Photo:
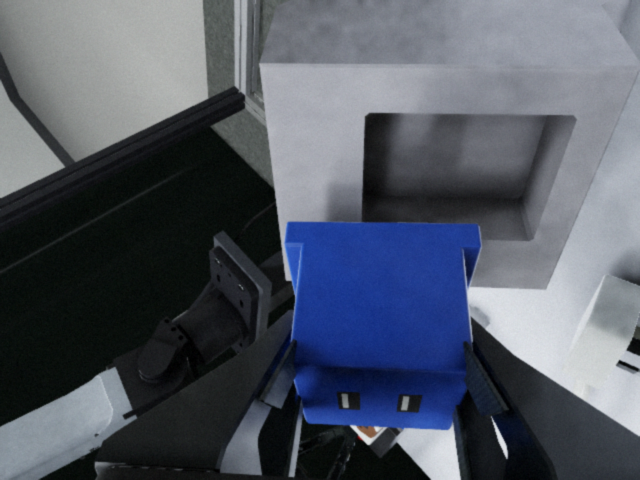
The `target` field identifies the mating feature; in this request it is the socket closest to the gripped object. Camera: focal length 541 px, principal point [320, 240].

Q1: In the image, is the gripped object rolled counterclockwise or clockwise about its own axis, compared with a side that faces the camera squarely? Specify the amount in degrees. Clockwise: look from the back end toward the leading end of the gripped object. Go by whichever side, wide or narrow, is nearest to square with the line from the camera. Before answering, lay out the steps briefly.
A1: Across its leading end, its midline runs from [294, 262] to [467, 266]
Square to the camera, that would run from [294, 263] to [467, 265]
So it's rolled about 1° clockwise
=> 1° clockwise

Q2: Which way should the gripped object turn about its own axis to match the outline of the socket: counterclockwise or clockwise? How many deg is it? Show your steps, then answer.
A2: Across its leading end, its midline runs from [294, 262] to [467, 266]
Matched to the socket, that would run from [294, 261] to [466, 267]
So it's rolled about 2° counterclockwise
=> 2° clockwise

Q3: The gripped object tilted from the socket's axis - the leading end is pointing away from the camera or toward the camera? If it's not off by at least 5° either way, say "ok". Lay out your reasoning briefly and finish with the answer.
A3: If it were straight, the gripped object would be seen about 49° from end-on
It's seen about 57° from end-on
Its back end leans 57 - 49 = 8° away from the camera, so its leading end points toward the camera
=> Toward

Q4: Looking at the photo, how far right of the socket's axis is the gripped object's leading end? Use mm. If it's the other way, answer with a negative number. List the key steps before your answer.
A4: Leading end at [379, 264], socket at [456, 183]
Gap along the axis ≈ 13.4 mm
Pushed straight in, it lands at [379, 234]
Its miss has a component of 80.5 px left
Scale that way ≈ 3.23 px/mm
Offset = 80.5 / 3.23 = 24.9 mm
=> -24.9

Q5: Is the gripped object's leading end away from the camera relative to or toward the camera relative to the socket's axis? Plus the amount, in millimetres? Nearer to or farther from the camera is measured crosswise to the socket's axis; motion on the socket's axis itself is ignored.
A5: 19.2 mm away

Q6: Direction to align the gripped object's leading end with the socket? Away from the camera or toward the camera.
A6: Toward

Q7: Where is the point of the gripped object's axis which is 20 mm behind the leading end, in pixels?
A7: [379, 321]

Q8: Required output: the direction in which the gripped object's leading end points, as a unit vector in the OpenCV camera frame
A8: [0.07, -0.81, 0.58]

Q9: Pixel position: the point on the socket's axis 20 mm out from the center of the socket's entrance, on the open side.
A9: [464, 230]

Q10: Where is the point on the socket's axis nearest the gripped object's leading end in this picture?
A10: [461, 213]
